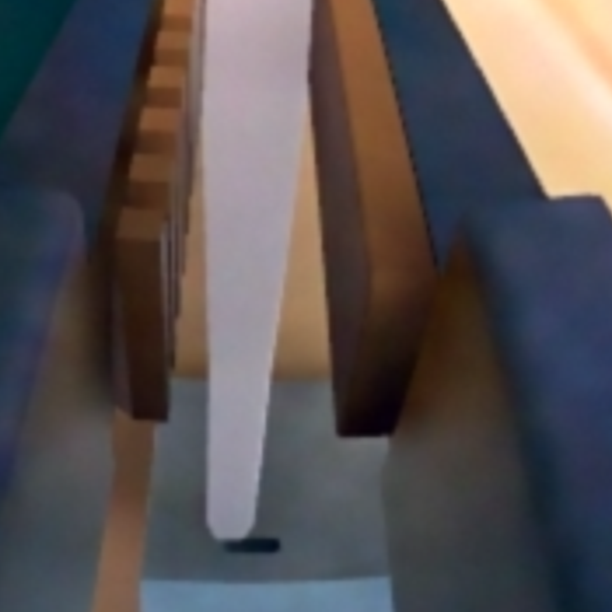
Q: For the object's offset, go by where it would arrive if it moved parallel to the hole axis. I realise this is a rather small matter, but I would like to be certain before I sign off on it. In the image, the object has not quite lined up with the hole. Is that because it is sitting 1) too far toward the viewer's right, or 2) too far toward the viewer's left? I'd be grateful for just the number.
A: 2
